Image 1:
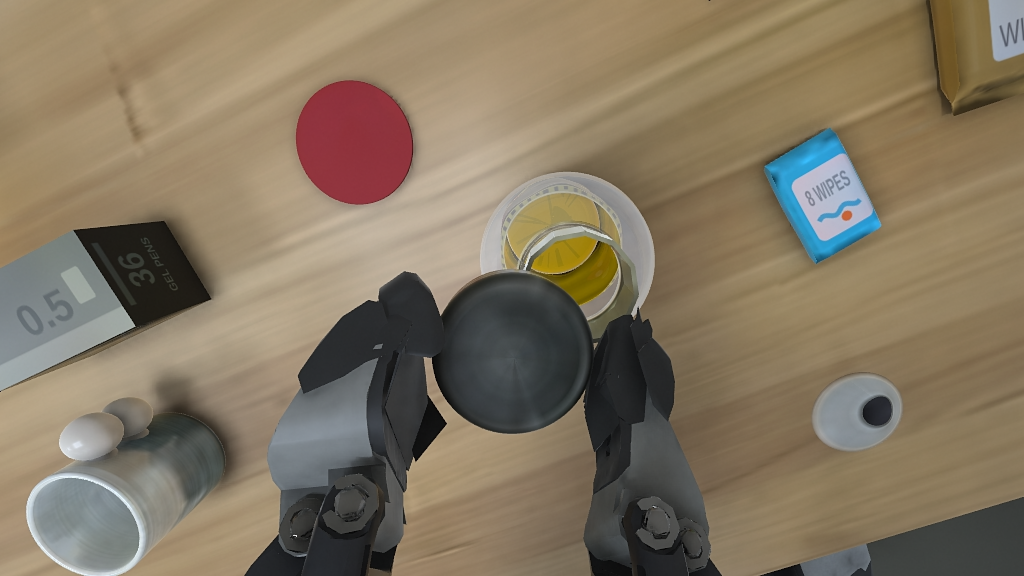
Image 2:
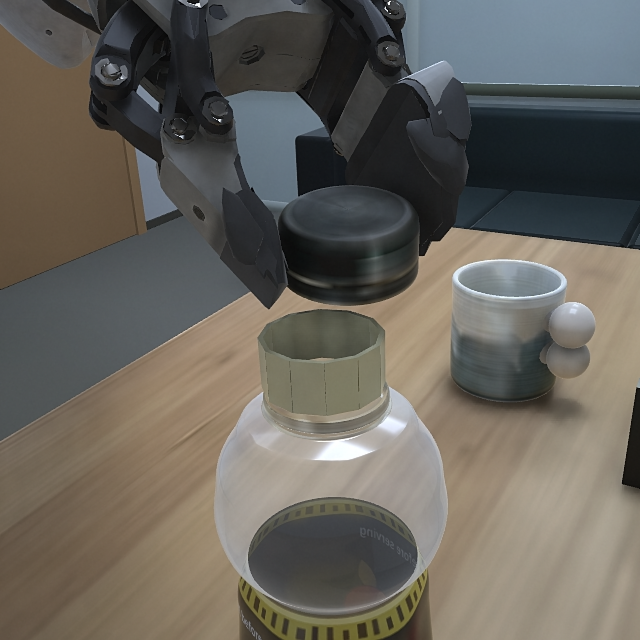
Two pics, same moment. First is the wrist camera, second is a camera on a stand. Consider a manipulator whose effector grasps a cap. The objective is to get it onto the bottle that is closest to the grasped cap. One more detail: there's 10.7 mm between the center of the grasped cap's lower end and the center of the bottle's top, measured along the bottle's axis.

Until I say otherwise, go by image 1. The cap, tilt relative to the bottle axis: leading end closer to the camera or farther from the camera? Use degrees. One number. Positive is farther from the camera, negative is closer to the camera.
+8

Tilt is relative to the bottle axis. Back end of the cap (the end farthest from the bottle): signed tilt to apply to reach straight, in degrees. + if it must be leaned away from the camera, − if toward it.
8°
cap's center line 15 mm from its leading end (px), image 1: [513, 353]
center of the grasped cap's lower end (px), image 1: [510, 341]
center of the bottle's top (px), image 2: [321, 334]
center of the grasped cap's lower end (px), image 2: [348, 269]
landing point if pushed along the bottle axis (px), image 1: [512, 329]
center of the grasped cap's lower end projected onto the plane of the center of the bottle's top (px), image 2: [349, 302]
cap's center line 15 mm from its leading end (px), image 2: [348, 224]

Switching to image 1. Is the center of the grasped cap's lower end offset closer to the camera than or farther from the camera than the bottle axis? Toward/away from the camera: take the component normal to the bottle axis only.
farther

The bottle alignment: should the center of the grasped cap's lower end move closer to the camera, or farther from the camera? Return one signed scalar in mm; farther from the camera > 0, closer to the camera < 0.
-10.6

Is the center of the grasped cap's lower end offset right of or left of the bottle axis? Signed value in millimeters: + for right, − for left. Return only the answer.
-21.2

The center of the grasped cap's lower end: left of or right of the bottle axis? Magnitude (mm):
left, 21.2 mm
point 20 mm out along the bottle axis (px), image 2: [318, 266]
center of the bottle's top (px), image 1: [579, 290]
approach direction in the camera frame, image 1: [0.05, -0.23, 0.97]
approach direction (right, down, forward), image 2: [0.04, 0.91, 0.41]
